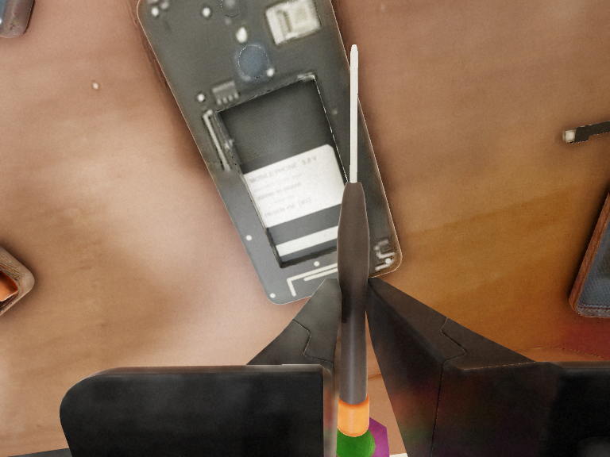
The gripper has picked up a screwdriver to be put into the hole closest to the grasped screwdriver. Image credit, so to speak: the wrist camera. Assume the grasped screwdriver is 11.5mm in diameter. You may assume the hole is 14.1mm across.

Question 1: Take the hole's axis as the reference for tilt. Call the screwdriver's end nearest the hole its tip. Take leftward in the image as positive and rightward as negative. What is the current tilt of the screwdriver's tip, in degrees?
-5°
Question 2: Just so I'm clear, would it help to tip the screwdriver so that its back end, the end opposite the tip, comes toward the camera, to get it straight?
Yes
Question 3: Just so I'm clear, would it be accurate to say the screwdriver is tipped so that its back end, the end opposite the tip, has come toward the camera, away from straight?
No
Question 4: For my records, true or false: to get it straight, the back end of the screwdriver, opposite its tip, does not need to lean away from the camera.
True
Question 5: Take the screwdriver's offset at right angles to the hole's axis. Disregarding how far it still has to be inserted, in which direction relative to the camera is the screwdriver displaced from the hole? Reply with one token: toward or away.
away
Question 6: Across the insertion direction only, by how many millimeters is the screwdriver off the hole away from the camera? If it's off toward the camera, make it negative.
+4.1 mm
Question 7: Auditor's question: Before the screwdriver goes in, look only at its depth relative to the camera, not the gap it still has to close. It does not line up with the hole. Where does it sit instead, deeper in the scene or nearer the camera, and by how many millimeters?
Deeper in the scene, 4.1 mm
